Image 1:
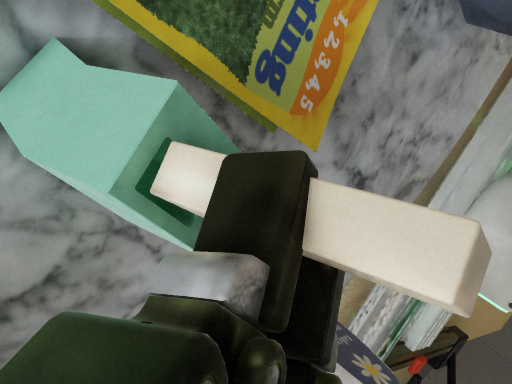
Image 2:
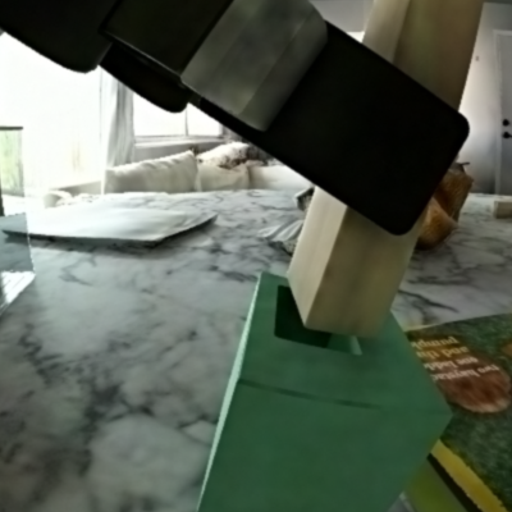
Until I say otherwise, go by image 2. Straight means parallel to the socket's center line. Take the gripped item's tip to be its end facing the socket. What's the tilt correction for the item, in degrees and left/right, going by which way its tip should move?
2° right
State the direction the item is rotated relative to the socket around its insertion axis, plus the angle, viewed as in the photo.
counterclockwise, 9°
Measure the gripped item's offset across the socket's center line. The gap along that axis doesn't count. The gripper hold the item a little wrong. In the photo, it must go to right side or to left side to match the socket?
Left side
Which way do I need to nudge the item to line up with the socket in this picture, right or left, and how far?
Left, 1.7 mm
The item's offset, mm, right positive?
1.7 mm
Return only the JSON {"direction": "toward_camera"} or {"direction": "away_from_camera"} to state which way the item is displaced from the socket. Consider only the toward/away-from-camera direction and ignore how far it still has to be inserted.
{"direction": "away_from_camera"}
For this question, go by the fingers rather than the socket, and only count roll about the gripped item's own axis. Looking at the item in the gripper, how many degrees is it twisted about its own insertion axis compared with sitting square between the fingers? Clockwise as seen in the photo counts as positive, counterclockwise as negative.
-11°
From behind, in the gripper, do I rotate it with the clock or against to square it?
with
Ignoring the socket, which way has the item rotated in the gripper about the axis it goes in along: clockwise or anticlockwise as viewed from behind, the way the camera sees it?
anticlockwise
